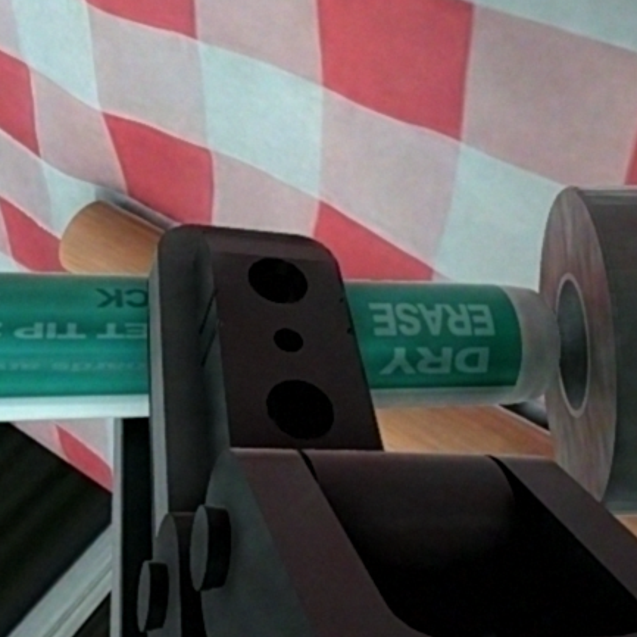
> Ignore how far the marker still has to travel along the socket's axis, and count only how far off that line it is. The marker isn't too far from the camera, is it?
Yes, it is.

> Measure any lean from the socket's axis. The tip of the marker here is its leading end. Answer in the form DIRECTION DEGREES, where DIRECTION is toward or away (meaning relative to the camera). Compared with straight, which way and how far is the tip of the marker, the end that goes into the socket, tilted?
away 22

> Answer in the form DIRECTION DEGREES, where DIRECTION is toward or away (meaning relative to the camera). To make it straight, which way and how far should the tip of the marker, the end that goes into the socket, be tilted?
toward 22

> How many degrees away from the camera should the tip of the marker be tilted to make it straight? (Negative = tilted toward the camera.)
-22°
